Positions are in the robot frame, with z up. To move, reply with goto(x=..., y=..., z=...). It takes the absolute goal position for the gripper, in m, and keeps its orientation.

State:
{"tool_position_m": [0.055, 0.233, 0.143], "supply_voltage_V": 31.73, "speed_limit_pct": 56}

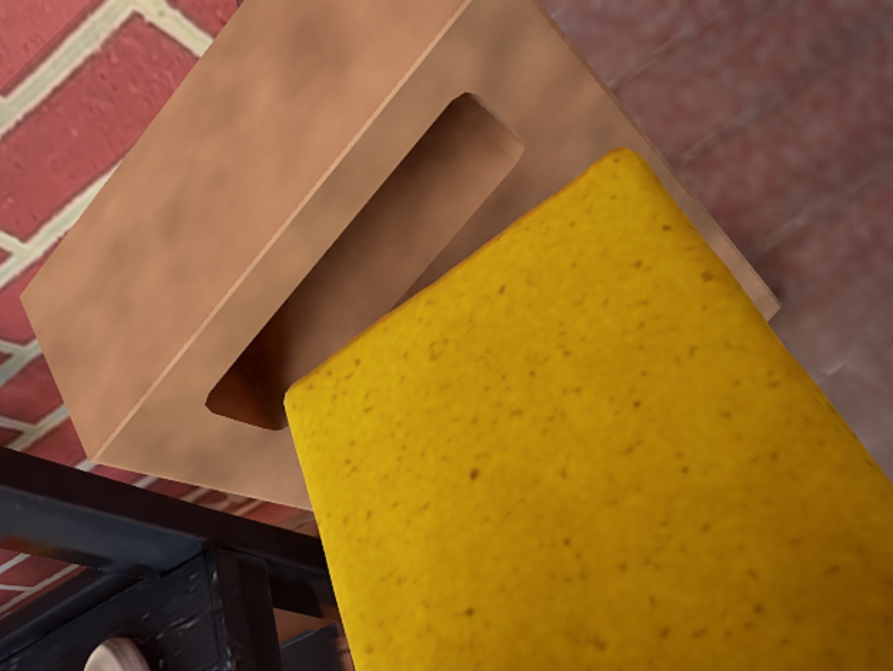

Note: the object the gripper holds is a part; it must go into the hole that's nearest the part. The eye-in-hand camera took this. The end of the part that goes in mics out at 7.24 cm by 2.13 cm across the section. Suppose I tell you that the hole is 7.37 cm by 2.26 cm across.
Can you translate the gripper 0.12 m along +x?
goto(x=0.175, y=0.233, z=0.143)
